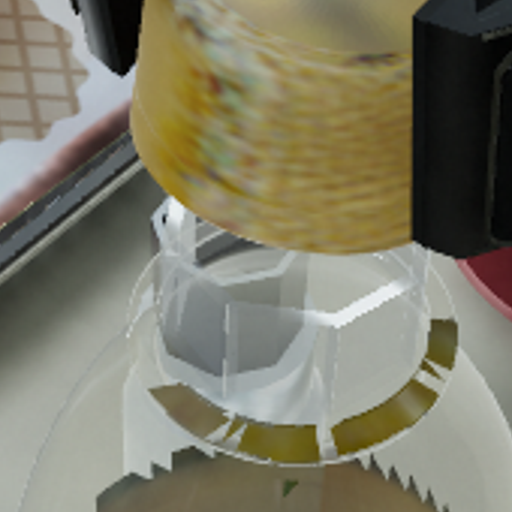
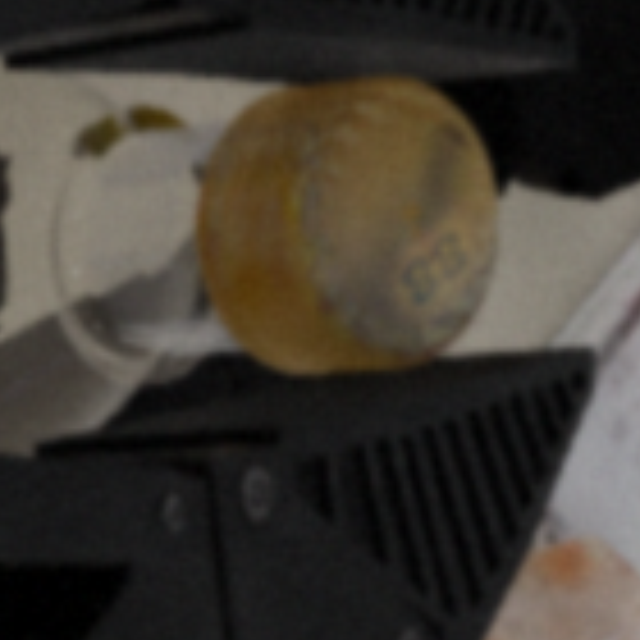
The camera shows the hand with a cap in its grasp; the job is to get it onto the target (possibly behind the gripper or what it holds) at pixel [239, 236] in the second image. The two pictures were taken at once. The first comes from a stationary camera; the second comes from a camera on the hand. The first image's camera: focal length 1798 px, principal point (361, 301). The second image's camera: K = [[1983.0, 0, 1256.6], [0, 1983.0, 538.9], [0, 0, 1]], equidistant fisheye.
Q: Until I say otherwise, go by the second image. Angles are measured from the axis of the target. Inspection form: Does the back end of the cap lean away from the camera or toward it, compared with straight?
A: The back end leans 9° toward the camera.
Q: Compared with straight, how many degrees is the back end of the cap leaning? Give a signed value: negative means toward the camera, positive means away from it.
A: -9°
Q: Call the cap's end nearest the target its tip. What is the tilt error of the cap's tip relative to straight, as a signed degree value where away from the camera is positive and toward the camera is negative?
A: +9°
